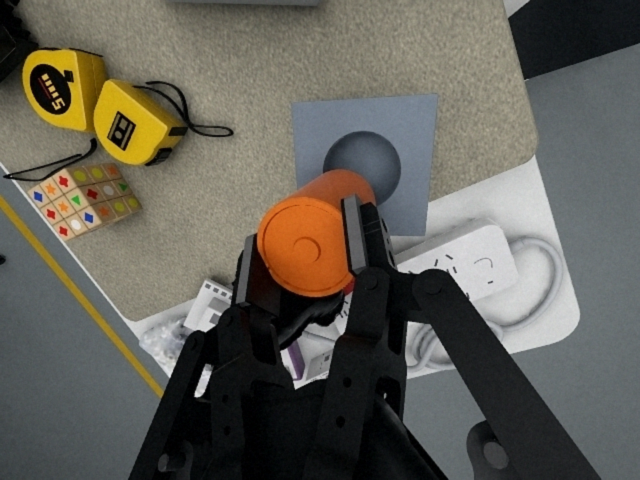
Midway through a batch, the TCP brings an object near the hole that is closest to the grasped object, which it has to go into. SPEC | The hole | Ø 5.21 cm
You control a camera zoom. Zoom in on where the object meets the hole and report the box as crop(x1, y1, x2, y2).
crop(240, 100, 450, 310)
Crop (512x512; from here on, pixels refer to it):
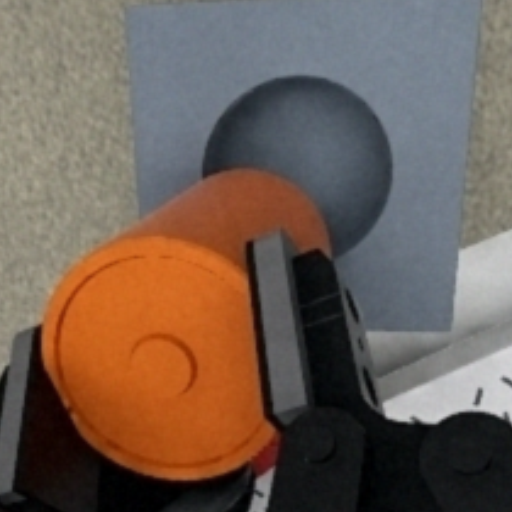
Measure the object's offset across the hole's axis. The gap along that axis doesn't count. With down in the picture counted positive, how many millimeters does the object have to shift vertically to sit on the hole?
-21 mm
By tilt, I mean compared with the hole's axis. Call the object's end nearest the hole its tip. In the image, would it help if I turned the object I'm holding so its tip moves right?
No
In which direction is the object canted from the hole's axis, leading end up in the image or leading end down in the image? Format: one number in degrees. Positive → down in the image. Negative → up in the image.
-1
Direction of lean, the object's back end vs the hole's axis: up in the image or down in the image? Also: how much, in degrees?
Down, 1°
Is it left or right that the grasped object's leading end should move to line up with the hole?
Right
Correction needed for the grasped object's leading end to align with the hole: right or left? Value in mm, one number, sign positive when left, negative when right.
-13
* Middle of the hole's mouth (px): (294, 176)
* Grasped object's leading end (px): (244, 254)
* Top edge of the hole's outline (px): (300, 75)
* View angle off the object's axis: 18°
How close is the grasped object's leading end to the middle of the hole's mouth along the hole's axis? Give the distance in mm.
Hard to tell when looking along the axis: probably 0 to 17 mm. A side view would settle it.
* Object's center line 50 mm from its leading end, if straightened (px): (223, 309)
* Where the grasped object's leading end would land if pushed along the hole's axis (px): (246, 250)
